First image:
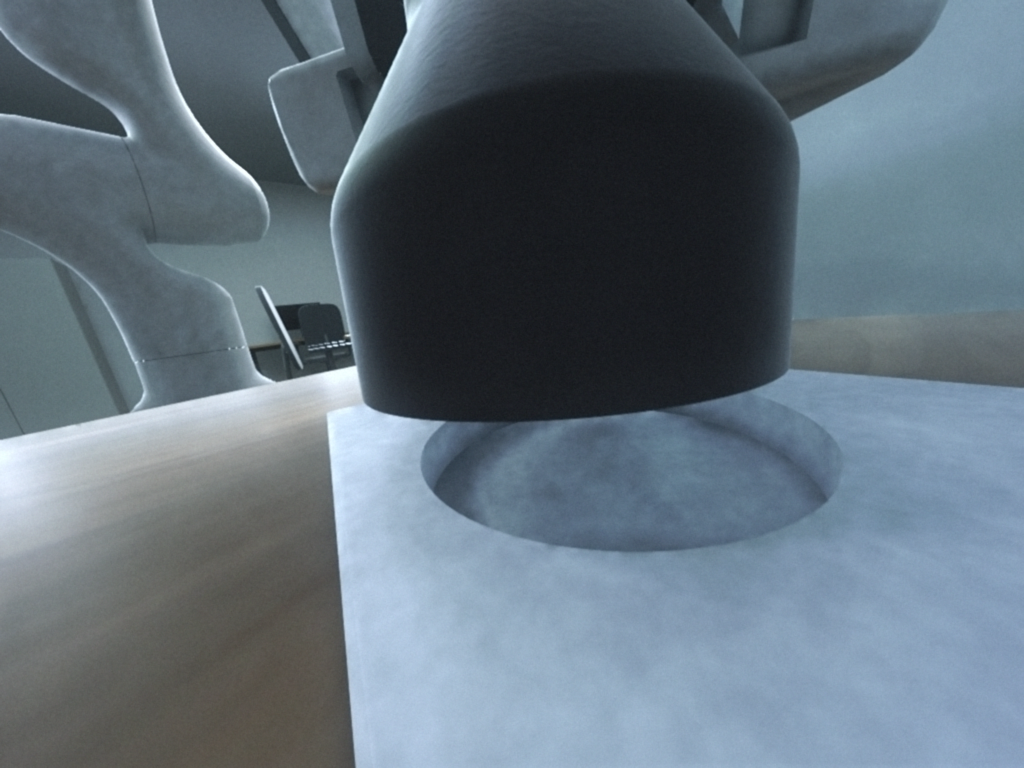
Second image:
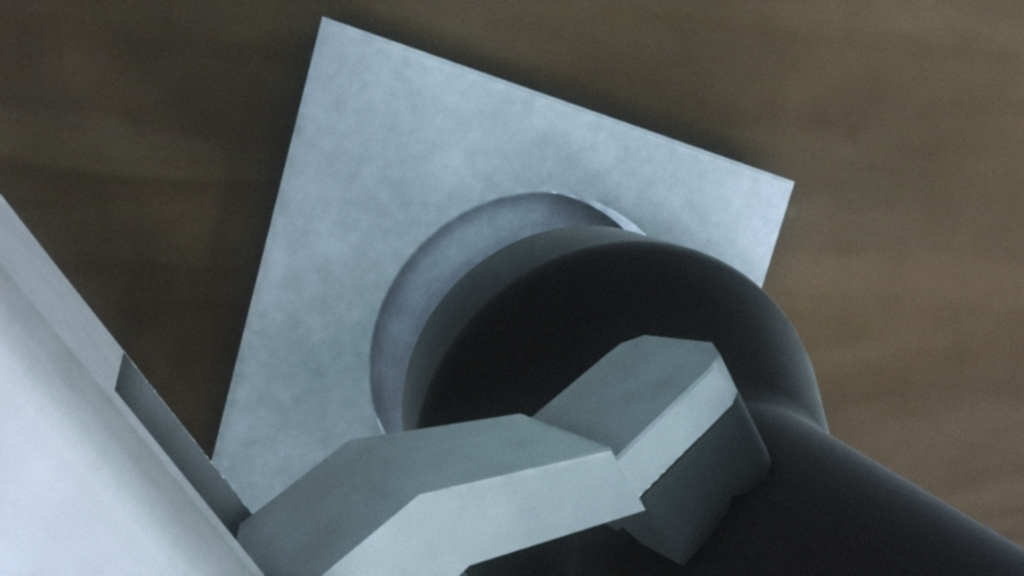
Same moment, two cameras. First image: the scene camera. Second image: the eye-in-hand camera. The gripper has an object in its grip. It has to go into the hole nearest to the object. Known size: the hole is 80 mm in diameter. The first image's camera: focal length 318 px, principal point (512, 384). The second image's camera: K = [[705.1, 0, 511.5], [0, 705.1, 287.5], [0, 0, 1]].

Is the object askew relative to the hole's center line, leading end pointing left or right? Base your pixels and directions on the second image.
right
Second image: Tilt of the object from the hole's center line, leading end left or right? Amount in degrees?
right, 4 deg
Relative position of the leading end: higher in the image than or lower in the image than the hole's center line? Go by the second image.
lower
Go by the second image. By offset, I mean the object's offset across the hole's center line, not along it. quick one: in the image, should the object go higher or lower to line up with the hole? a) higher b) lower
a
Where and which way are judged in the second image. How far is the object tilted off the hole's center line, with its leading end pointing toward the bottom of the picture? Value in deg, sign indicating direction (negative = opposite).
-1
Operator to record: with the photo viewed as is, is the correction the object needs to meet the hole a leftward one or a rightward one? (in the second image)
Leftward
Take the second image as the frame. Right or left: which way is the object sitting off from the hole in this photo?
right
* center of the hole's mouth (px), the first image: (596, 421)
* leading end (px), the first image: (555, 367)
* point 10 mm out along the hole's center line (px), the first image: (593, 379)
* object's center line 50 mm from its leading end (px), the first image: (535, 116)
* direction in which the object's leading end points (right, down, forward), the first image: [0.10, 0.98, 0.18]
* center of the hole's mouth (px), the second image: (539, 360)
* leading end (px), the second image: (580, 402)
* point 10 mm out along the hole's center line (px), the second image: (553, 372)
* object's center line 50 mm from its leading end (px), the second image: (680, 511)
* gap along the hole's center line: 13.7 mm
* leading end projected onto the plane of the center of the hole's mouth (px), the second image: (559, 384)
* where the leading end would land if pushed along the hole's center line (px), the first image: (560, 424)
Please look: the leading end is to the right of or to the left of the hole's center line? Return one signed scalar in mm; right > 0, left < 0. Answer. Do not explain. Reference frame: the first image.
-8.2
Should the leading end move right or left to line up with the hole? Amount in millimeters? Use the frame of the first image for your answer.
right, 8.2 mm
